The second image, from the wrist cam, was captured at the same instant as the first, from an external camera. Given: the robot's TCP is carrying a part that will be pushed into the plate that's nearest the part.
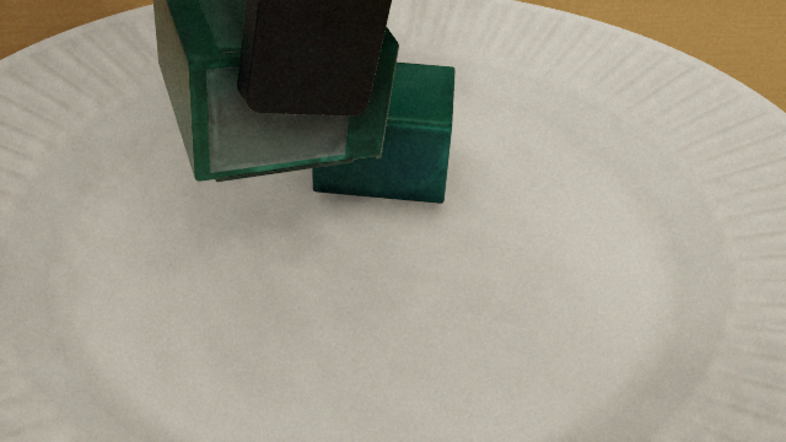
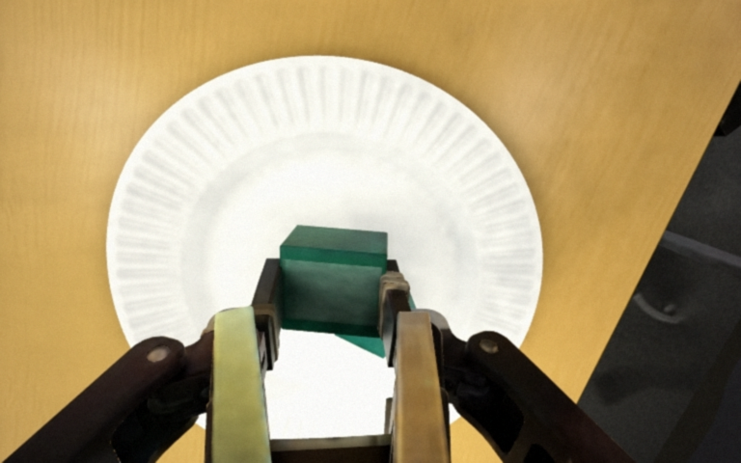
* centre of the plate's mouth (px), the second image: (326, 286)
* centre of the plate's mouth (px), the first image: (372, 202)
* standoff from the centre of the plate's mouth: 24 mm
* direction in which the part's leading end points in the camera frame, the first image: [-0.14, 0.72, 0.68]
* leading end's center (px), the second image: (340, 265)
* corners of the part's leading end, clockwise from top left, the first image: (158, 67), (320, 53), (382, 161), (196, 188)
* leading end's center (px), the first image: (266, 112)
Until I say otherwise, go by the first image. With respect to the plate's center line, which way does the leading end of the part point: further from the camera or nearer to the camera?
further
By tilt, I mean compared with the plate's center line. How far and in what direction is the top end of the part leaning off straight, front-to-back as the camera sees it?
5° toward the camera
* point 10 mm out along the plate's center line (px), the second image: (325, 294)
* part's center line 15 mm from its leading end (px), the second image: (336, 280)
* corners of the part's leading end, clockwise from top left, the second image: (296, 223), (388, 231), (381, 304), (296, 296)
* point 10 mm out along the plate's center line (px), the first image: (373, 166)
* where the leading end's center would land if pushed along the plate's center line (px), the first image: (272, 202)
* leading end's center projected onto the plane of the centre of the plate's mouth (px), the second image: (341, 248)
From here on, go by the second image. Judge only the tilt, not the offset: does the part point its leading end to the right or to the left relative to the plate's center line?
right
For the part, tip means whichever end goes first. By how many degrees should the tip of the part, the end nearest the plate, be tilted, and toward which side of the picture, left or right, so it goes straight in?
6° to the left
